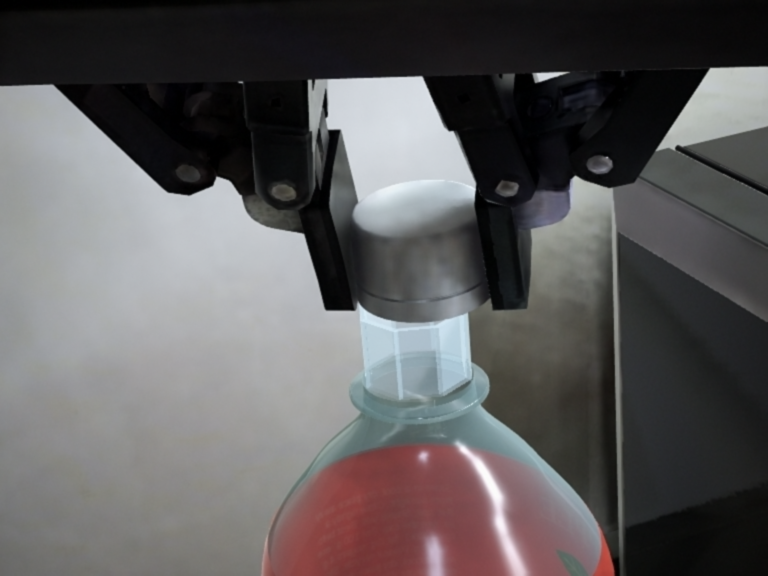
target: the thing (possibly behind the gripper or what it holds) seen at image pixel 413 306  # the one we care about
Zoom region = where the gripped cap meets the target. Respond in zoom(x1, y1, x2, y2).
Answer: zoom(310, 190, 590, 470)
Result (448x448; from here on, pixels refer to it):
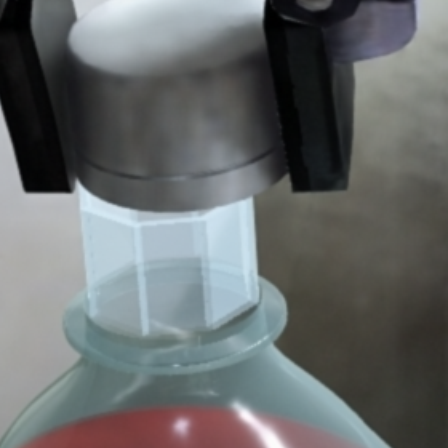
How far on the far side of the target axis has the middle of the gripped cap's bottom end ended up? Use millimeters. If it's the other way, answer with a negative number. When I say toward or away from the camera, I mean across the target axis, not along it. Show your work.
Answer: Lower end at [186, 158], target at [165, 186]
Gap along the axis ≈ 5.8 mm
Pushed straight on, it lands at [189, 196]
Its miss has a component of 11.4 px nearer to the camera
Scale that way ≈ 3.03 px/mm
Offset = 11.4 / 3.03 = 3.8 mm
Answer: -3.8
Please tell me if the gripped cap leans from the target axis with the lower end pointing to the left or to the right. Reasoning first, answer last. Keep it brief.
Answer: Lower end at [186, 158]
20 mm back along its center line: [172, 28]
If it were straight, that would be at [177, 23]
The difference has a component of 5.0 px to the left
At about 7.41 px/mm, that's 5.0 / 7.41 = 0.7 mm
Its back end leans asin(0.7 / 20) = 2° that way, so its lower end points to the right
Answer: right
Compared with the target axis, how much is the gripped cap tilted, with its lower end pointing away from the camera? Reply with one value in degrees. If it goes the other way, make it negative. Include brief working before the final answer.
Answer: If it were straight, the gripped cap would be seen about 66° from end-on
It's seen about 62° from end-on
Its back end leans 66 - 62 = 4° nearer to the camera, so its lower end points further from the camera
Answer: 4
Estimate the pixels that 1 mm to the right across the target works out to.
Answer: 7.1
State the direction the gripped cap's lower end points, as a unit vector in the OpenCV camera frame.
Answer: [0.11, 0.88, 0.47]
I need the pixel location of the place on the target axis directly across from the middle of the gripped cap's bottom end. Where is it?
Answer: [162, 148]
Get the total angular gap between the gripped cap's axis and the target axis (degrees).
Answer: 4°
